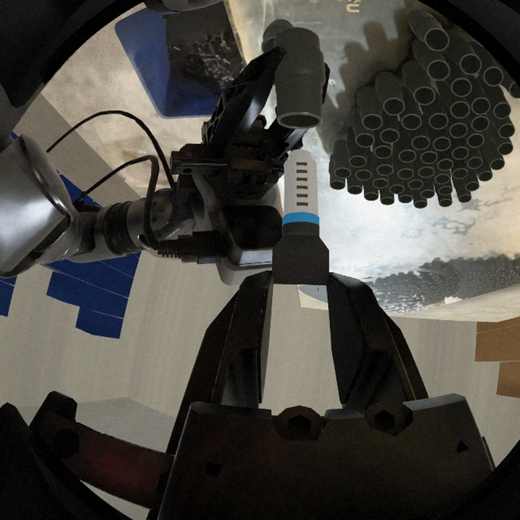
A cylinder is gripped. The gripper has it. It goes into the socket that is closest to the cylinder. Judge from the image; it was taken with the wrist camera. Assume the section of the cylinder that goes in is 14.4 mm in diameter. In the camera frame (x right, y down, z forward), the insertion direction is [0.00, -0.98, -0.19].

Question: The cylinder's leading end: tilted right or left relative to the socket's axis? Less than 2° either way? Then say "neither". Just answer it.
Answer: neither
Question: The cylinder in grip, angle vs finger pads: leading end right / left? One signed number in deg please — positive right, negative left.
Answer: 0
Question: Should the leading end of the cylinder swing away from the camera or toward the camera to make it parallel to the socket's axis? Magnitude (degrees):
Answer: toward, 17°
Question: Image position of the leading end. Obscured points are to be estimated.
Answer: [300, 154]
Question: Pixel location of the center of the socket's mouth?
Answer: [299, 122]
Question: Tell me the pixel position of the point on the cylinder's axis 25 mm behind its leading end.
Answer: [301, 205]
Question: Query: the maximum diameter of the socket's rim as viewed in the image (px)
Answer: 40 px
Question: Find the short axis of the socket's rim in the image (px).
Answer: 13 px
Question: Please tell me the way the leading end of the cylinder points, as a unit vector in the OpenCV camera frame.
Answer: [0.04, -0.99, 0.11]
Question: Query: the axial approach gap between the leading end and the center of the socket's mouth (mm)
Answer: 15.9 mm
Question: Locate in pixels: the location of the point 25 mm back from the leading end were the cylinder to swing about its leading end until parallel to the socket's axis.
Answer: [300, 208]
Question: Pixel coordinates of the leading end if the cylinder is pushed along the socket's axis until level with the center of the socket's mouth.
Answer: [299, 122]
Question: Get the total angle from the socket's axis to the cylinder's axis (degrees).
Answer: 17°
